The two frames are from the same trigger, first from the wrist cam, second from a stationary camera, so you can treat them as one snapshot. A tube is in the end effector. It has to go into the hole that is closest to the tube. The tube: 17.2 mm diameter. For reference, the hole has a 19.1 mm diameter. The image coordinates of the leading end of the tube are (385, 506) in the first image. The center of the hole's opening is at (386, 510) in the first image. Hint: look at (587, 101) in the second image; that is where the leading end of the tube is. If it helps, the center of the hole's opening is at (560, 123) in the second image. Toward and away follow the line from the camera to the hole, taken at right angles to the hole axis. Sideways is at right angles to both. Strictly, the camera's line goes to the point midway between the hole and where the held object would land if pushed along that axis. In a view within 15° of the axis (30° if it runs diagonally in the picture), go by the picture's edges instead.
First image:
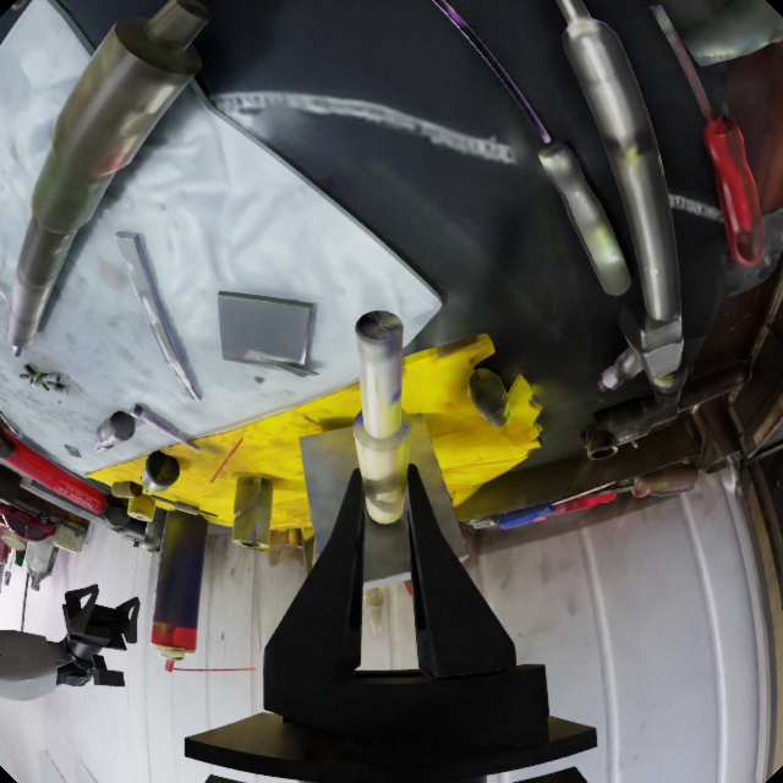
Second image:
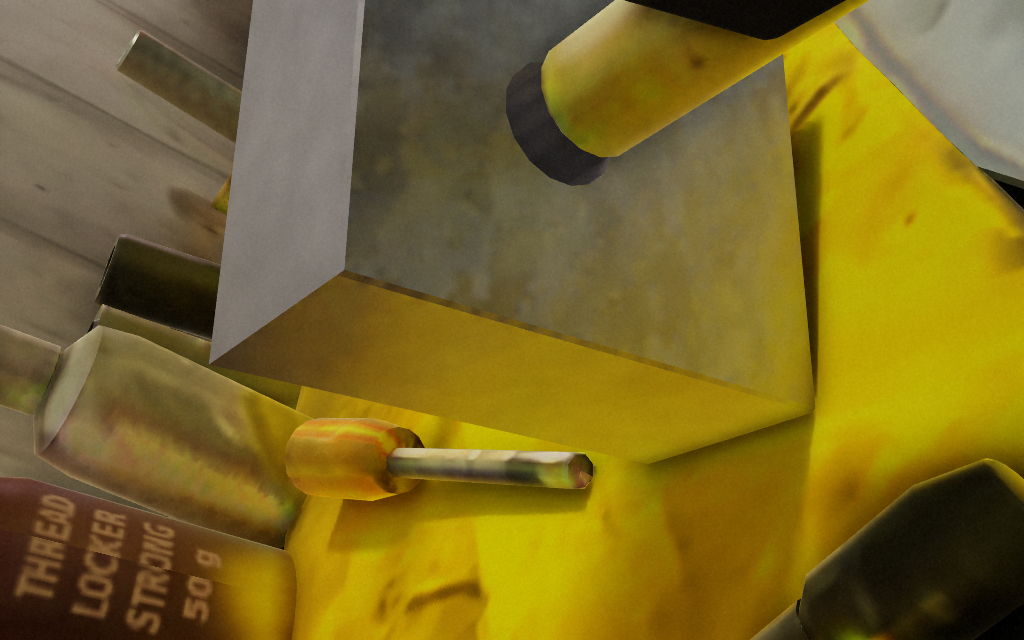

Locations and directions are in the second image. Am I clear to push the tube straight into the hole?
Yes. It's lined up and straight, so guide it straight in.
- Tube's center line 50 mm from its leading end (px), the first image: (384, 463)
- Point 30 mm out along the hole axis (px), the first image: (386, 489)
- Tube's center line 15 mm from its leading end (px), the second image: (662, 49)
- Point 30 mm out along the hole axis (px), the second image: (710, 18)
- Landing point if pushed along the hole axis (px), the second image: (559, 121)
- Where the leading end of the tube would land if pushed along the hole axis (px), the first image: (385, 510)
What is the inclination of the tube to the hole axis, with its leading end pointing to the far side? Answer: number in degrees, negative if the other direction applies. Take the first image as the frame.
-1
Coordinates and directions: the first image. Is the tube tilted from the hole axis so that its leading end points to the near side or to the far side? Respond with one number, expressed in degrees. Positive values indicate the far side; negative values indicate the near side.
-1
